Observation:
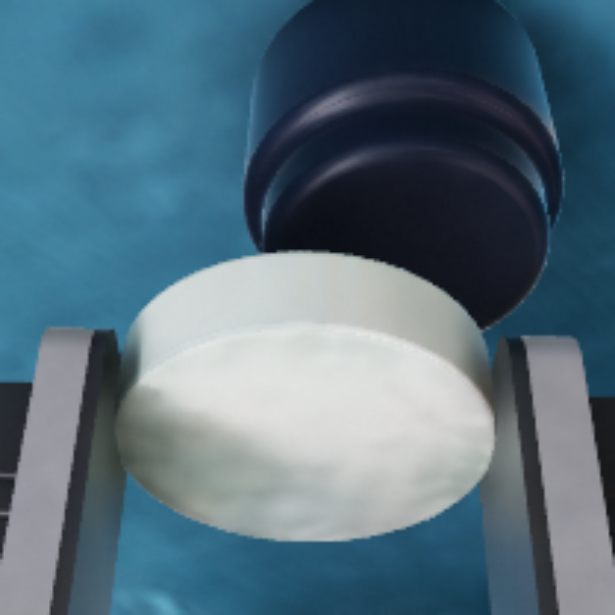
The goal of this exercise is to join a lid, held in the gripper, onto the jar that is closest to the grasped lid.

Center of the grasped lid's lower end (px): (301, 372)
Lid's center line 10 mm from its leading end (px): (300, 448)
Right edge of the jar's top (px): (550, 256)
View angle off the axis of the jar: 43°
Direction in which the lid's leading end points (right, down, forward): [0.08, -0.78, 0.62]
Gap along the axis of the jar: 20.1 mm
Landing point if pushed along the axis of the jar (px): (304, 249)
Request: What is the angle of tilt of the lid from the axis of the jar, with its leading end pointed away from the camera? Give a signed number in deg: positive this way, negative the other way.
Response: -4
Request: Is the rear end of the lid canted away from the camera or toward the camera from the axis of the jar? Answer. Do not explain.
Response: Away
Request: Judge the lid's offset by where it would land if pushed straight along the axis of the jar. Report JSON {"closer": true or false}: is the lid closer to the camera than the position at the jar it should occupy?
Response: {"closer": true}
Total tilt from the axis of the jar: 4°
